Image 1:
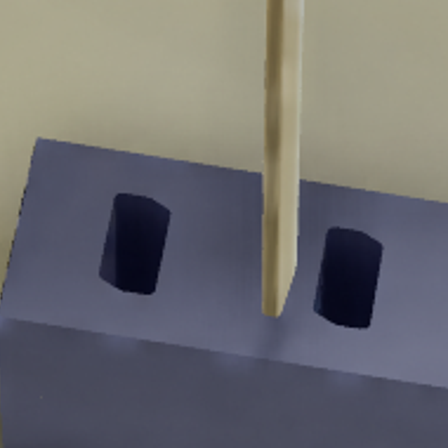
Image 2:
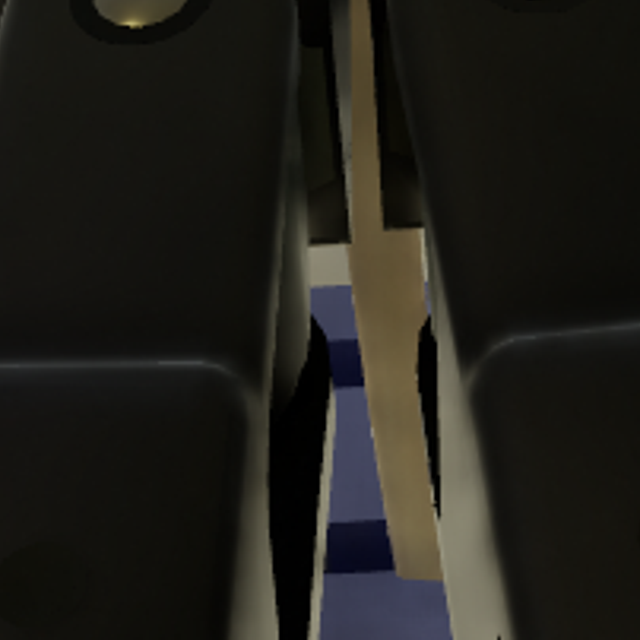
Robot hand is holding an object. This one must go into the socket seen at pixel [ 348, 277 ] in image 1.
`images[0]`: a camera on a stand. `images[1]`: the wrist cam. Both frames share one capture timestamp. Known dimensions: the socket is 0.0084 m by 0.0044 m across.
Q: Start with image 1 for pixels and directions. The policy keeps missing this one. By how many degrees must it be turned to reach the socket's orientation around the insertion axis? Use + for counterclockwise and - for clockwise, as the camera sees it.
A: 7°
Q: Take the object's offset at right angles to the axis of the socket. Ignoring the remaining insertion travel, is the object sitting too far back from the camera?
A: No.
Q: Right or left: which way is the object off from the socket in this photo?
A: It's off to the left.
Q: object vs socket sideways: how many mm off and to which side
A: 5.1 mm, left
